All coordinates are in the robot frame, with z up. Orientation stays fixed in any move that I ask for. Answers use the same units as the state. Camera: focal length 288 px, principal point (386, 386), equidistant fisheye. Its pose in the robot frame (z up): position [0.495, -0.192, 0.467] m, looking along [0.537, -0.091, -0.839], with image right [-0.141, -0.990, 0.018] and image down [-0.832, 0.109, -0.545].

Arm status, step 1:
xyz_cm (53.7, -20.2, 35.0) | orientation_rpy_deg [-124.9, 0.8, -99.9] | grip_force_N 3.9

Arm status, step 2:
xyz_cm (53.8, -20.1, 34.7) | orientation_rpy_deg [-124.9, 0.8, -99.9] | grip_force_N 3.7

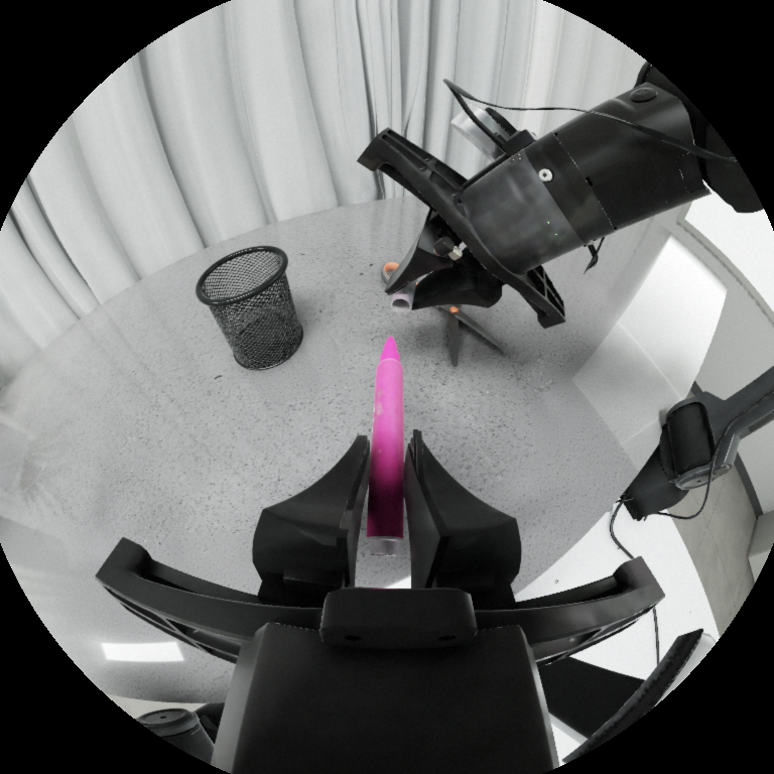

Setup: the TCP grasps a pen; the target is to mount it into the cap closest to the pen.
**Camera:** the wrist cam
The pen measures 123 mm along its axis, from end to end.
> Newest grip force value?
3.7 N
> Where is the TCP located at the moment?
(53.8, -20.1, 34.7)
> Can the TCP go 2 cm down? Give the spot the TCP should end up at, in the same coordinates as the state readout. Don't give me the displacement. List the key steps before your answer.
Now at (53.8, -20.1, 34.7)
Move by (0.0, 0.0, -2.0)
x: 53.8 + 0.0 = 53.8
y: -20.1 + 0.0 = -20.1
z: 34.7 - 2.0 = 32.7
=> (53.8, -20.1, 32.7)
